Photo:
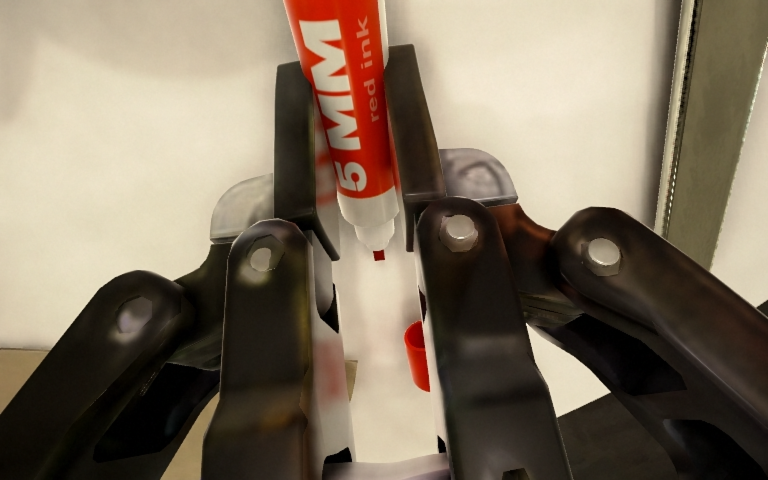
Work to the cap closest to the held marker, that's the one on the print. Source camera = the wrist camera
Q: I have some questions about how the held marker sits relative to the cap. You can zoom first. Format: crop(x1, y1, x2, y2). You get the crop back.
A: crop(310, 140, 540, 370)
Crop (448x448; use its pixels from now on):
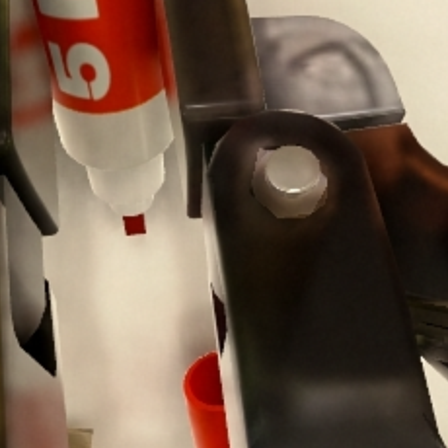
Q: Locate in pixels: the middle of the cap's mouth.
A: (220, 379)
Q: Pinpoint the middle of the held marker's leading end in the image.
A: (135, 227)
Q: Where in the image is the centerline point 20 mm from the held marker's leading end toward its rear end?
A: (119, 136)
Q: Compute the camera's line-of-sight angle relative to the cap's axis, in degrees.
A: 41
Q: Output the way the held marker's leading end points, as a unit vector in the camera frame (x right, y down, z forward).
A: [0.10, 0.67, 0.73]
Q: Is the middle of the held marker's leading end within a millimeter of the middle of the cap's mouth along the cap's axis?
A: no
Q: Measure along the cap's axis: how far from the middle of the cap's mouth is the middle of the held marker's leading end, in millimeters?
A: 40 mm
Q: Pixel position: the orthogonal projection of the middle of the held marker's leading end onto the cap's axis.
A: (174, 218)
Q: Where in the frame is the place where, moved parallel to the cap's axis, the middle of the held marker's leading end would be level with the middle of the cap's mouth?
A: (187, 386)
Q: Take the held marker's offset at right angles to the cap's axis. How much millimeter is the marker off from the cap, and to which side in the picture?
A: 6 mm to the left
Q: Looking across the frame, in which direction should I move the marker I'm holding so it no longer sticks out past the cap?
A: To the right.
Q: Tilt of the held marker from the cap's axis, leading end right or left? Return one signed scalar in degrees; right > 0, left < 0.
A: -6
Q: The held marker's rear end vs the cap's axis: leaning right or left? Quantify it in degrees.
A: 6° right
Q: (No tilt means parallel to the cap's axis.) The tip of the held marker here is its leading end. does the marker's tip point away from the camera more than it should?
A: yes
